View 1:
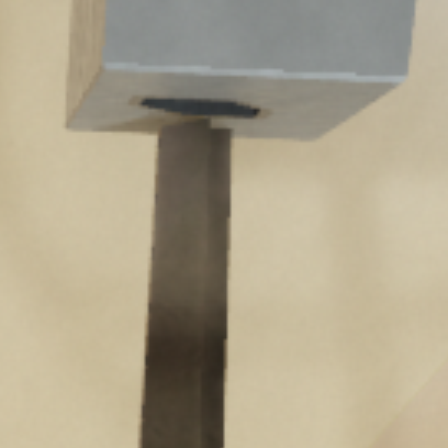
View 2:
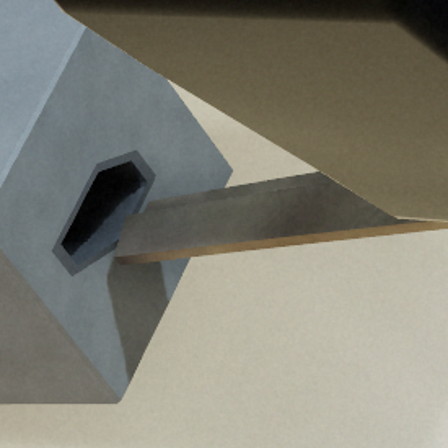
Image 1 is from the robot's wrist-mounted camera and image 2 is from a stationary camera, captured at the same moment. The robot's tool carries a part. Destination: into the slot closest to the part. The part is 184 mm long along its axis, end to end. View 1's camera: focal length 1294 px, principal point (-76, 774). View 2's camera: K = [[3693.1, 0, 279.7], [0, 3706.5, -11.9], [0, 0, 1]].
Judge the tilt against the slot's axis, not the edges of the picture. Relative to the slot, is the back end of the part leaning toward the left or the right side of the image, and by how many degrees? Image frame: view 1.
Toward the right side, 3 degrees
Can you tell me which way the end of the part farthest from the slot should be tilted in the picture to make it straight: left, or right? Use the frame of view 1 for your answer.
Left
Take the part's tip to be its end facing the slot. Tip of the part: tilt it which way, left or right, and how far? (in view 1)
3° to the right
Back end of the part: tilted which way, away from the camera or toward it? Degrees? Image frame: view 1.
Toward the camera, 5°
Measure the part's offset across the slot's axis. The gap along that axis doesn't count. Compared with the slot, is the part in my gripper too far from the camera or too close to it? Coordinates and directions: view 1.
It's too far from the camera.
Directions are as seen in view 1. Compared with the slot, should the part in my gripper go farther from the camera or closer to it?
It should go closer to the camera.
